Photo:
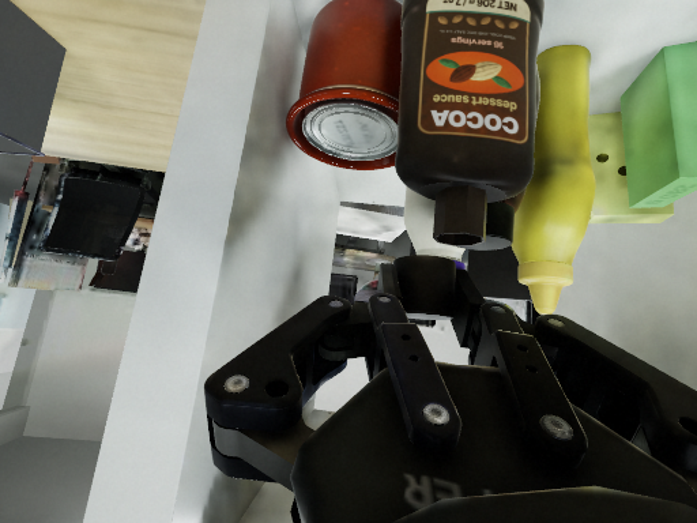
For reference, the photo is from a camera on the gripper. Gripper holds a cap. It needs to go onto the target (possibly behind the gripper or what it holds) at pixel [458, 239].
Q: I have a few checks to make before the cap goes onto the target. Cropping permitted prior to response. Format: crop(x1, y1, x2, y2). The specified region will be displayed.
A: crop(330, 160, 550, 380)
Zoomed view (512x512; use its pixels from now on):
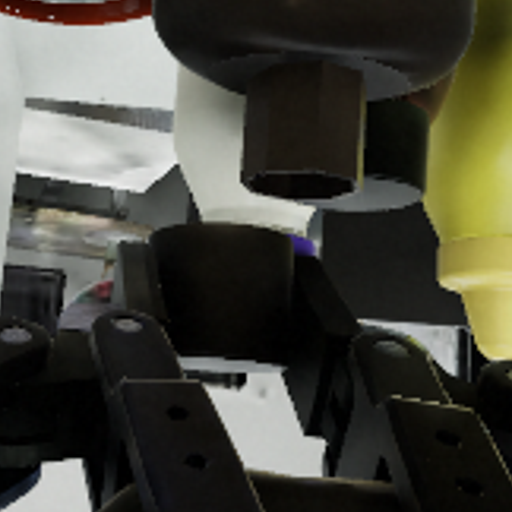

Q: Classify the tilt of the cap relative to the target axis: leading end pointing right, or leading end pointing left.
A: Left

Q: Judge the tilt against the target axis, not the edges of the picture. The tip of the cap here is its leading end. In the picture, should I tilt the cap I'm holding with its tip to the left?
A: No

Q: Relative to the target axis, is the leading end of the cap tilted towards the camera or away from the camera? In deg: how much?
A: Away, 3 degrees

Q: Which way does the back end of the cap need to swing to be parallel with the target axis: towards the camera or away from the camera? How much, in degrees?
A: Away, 3 degrees

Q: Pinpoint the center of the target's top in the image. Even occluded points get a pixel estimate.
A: [299, 186]

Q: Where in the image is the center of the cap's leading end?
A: [218, 240]

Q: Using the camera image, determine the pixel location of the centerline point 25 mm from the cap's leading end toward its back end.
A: [214, 358]

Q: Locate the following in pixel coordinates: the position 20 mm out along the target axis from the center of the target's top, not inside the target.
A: [294, 279]

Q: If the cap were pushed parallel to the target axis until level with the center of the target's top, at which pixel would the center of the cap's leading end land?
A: [223, 181]
